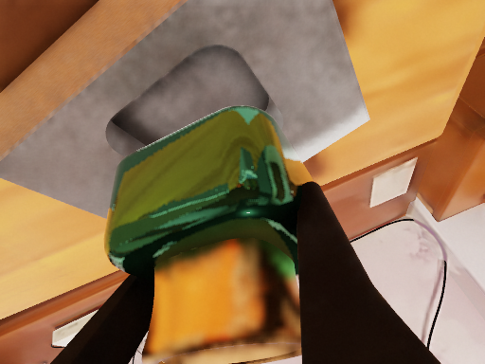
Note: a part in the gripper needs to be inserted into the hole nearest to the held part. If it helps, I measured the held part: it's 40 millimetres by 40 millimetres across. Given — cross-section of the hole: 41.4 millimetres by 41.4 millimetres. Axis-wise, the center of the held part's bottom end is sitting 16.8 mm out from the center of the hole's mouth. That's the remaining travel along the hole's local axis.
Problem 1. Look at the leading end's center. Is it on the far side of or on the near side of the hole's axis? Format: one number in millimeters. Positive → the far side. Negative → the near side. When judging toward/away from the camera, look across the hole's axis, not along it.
0.0
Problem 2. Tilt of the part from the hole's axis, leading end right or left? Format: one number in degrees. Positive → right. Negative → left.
13
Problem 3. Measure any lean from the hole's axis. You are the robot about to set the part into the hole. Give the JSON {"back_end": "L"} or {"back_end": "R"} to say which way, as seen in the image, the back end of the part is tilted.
{"back_end": "L"}
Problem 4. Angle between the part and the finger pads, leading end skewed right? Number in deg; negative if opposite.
0
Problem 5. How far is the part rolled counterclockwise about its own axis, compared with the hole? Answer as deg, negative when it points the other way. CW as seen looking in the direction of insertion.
-2
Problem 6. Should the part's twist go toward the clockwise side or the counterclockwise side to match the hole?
counterclockwise
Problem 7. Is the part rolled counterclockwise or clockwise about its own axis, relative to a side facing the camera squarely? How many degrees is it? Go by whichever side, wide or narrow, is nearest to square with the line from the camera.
29° counterclockwise
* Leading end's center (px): [220, 174]
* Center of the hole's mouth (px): [203, 132]
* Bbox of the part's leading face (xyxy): [101, 86, 317, 226]
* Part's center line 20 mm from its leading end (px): [226, 249]
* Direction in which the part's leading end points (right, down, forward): [-0.10, -0.81, 0.57]
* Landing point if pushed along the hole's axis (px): [204, 131]
